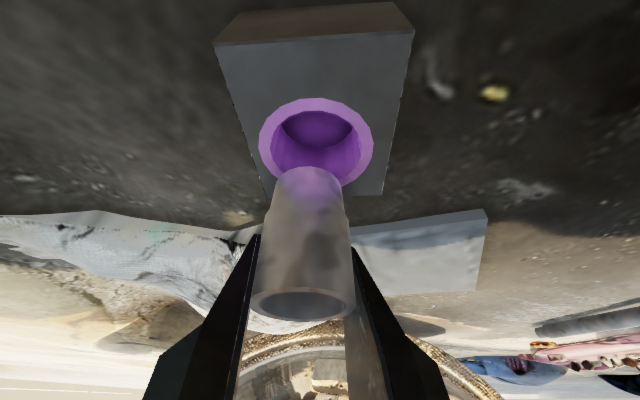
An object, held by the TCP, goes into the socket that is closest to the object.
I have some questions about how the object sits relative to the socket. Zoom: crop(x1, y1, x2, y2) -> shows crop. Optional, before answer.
crop(120, 80, 430, 390)
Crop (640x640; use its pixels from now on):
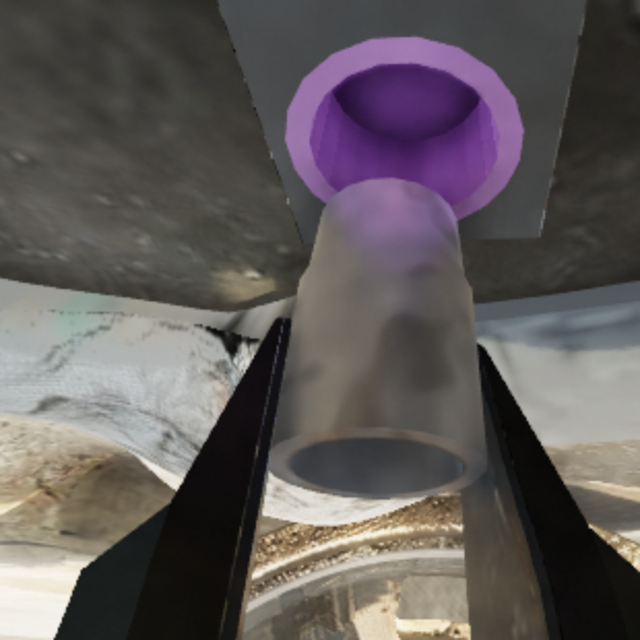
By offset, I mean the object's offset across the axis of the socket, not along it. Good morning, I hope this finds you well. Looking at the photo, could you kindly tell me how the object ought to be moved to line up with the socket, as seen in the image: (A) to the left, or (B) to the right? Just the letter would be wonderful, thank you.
B
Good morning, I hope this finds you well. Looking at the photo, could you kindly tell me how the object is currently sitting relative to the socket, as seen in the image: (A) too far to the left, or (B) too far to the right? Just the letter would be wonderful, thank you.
A
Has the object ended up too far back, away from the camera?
Yes
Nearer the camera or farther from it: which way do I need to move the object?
Nearer the camera.
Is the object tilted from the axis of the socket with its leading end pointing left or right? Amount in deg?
Left, 1°
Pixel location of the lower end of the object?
(389, 230)
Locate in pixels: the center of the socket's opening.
(404, 150)
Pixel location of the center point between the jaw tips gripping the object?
(378, 337)
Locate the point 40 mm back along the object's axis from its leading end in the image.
(376, 469)
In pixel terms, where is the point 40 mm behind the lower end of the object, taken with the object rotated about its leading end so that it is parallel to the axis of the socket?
(373, 471)
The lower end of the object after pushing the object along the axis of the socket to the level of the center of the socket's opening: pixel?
(390, 202)
